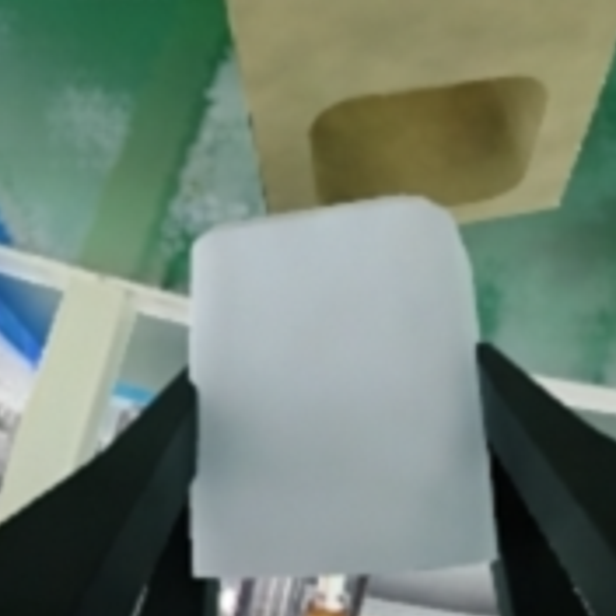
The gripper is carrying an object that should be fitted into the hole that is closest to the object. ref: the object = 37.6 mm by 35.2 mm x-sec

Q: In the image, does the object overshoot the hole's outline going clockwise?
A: No.

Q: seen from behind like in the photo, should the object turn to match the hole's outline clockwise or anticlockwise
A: clockwise

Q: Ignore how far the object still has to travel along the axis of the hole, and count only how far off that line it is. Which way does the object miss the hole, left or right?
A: left

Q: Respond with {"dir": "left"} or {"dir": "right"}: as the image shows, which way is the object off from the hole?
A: {"dir": "left"}

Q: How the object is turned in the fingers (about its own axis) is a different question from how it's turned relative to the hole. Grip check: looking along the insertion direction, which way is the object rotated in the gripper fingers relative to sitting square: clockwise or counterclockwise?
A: Counterclockwise

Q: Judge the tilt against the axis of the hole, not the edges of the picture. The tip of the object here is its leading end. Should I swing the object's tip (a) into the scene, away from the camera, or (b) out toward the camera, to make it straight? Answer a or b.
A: a

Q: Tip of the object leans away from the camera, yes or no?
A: No

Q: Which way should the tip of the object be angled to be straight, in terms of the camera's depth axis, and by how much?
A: Away from the camera, 5°

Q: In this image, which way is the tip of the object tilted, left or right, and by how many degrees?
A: Right, 8 degrees

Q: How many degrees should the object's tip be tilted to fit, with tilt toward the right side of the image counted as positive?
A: -8°

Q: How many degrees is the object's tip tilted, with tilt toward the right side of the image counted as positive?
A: 8°

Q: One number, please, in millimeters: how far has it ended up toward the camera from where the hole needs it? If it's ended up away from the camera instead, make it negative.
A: +5 mm

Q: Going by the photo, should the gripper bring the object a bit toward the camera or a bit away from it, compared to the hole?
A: A bit away from the camera, 5 mm.
